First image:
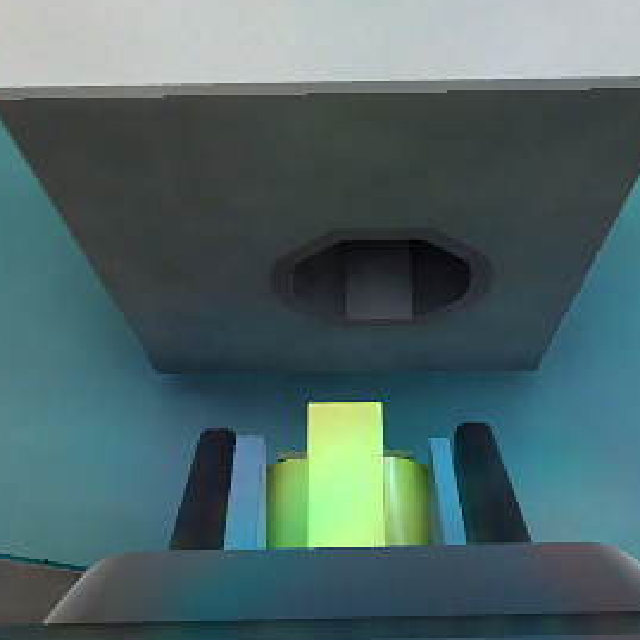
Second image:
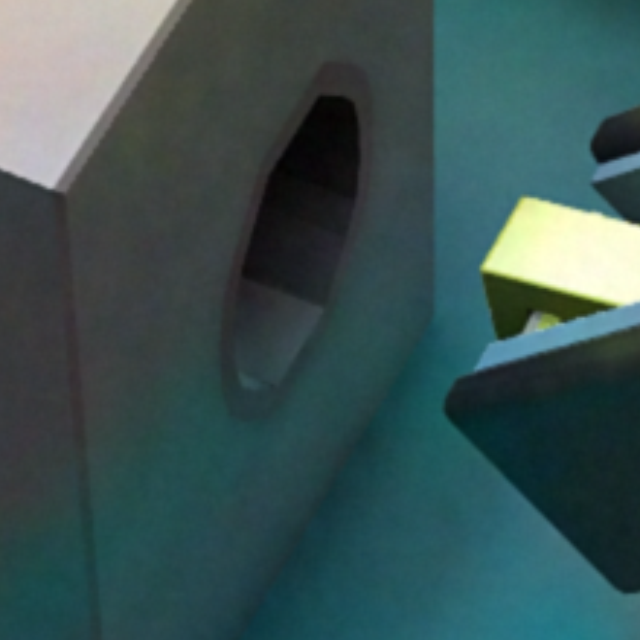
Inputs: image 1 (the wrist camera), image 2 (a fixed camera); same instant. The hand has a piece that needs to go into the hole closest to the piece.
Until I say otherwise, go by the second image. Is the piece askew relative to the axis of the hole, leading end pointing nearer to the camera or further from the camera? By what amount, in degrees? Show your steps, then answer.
Leading end at [523, 335]
10 mm back along its center line: [638, 366]
If it were straight, that would be at [639, 380]
The difference has a component of 4.1 px nearer to the camera
At about 2.87 px/mm, that's 4.1 / 2.87 = 1.4 mm
Its back end leans asin(1.4 / 10) = 8° that way, so its leading end points further from the camera
=> Further, 8°
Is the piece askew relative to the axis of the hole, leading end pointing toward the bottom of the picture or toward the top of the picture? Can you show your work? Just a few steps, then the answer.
Leading end at [523, 335]
10 mm back along its center line: [638, 366]
If it were straight, that would be at [639, 380]
The difference has a component of 13.4 px toward the top of the picture
At about 12.84 px/mm, that's 13.4 / 12.84 = 1.0 mm
Its back end leans asin(1.0 / 10) = 6° that way, so its leading end points toward the bottom of the picture
=> Down
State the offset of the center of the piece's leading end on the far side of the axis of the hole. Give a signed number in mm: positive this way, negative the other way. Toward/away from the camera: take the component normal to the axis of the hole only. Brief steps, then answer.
The second image: leading end at [523, 335], hole at [297, 243]
The first image: leading end at [346, 445], hole at [380, 283]
Let g be the gap along the axis, d the offset away from the second image's camera, and s the offset downward in the second image
s ≈ 0.2 mm
In the second image it looks 19.1 mm out along the axis: 0.96 g + 0.28 d = 19.1
In the first image it looks -4.2 mm across the axis (right is positive): 0.53 d - 0.85 s = -4.2
Solving: g = 22.1 mm, d = -7.6 mm
=> -7.6
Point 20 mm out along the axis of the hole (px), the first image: [382, 439]
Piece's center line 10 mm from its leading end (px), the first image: [347, 528]
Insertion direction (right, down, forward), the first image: [0.00, -0.97, 0.25]
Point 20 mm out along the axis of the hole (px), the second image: [521, 331]
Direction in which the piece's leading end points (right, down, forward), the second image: [-0.87, -0.23, 0.43]
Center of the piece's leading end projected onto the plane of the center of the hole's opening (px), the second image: [271, 236]
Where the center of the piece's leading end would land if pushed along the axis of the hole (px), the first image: [345, 265]
